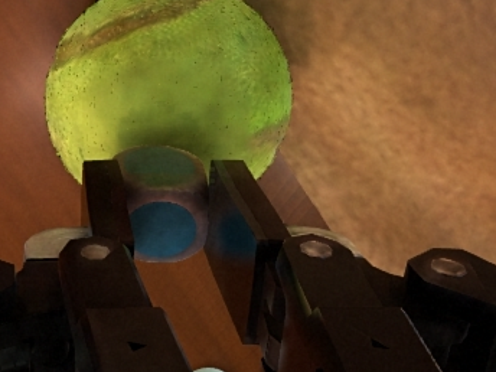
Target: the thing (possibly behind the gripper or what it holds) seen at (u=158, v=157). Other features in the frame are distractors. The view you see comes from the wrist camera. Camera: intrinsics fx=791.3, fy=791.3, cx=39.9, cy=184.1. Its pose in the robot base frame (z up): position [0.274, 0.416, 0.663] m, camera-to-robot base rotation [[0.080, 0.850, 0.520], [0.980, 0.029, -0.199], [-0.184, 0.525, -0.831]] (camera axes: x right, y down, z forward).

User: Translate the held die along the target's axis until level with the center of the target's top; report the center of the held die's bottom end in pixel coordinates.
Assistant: [153, 164]
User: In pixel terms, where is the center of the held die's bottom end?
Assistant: [152, 178]
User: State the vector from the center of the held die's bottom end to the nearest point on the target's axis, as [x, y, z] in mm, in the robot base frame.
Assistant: [-2.0, 1.1, 0.0]
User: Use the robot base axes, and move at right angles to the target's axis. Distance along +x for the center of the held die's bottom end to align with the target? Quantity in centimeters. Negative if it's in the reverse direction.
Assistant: -0.20
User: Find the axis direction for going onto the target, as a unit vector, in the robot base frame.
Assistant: [0.00, 0.00, -1.00]
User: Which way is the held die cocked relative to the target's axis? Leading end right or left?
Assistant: left
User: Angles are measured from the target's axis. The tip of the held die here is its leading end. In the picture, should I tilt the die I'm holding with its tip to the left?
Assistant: No
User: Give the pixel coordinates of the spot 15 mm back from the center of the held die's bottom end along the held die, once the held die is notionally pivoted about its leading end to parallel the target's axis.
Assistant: [147, 215]
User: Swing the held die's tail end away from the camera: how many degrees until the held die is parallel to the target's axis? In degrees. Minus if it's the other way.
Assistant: +3
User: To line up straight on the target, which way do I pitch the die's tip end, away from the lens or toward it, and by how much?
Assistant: Toward the lens, 3°
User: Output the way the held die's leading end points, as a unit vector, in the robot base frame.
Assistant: [0.03, -0.19, -0.98]
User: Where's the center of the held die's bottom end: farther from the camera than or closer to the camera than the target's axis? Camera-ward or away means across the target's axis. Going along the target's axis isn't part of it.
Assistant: farther
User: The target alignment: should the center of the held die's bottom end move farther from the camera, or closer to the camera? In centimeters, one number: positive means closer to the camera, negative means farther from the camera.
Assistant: +0.21
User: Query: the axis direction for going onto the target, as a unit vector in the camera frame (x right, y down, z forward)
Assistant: [0.18, -0.53, 0.83]
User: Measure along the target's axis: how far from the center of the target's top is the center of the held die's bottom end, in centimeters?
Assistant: 0.65 cm
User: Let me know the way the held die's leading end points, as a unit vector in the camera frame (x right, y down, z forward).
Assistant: [0.00, -0.50, 0.87]
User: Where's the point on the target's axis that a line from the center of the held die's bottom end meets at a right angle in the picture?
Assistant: [157, 171]
